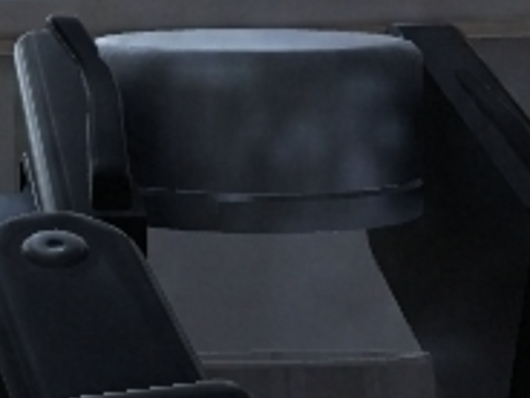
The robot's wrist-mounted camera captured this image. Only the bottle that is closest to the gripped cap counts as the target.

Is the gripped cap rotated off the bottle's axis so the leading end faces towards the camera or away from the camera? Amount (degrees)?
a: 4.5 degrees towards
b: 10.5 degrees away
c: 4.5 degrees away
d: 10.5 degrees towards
b
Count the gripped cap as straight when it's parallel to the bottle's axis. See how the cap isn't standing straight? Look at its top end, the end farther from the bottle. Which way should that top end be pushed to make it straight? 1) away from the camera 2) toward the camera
1
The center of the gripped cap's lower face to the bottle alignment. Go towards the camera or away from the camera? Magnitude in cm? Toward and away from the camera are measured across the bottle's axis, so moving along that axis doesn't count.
Hard to tell from this view: probably between 1.80 cm towards and 0.40 cm away. A closer look or another angle would help.
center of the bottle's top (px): [286, 355]
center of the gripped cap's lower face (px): [250, 206]
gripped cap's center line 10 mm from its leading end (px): [249, 88]
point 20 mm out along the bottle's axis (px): [275, 108]
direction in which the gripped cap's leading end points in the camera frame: [0.01, 1.00, 0.03]
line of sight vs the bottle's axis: 87.6 degrees
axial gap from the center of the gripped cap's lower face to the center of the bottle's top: 1.21 cm
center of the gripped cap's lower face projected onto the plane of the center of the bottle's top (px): [256, 353]
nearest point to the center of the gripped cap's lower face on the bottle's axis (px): [279, 204]
